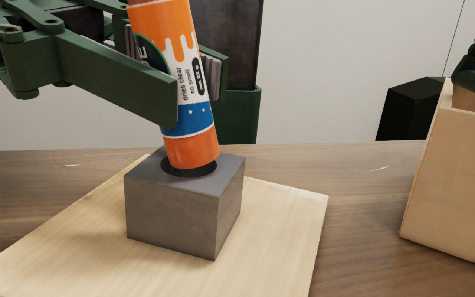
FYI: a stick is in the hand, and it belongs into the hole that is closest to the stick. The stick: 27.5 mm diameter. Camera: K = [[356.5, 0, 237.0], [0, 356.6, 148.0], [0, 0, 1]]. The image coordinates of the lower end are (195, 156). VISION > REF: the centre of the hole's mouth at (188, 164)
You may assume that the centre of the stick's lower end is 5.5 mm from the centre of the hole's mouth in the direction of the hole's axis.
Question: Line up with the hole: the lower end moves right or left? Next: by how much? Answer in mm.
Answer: left, 3 mm
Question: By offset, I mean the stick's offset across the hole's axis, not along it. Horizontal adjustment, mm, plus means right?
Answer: -3 mm
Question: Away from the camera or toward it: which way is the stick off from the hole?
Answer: toward
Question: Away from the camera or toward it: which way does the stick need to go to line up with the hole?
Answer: away
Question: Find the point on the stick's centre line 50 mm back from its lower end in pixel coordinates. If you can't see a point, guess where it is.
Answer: (172, 63)
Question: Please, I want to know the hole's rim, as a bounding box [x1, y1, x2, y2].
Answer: [159, 152, 216, 177]
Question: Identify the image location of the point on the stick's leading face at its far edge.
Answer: (195, 146)
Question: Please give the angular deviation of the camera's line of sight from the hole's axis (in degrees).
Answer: 63°
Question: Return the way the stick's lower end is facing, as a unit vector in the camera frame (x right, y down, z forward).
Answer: [0.17, 0.90, 0.41]
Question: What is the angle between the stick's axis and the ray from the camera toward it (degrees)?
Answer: 66°
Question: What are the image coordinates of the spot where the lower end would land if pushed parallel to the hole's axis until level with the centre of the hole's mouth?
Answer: (194, 166)
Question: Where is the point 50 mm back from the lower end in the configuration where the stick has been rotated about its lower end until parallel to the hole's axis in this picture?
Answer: (198, 62)
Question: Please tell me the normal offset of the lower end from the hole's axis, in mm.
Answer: 4 mm
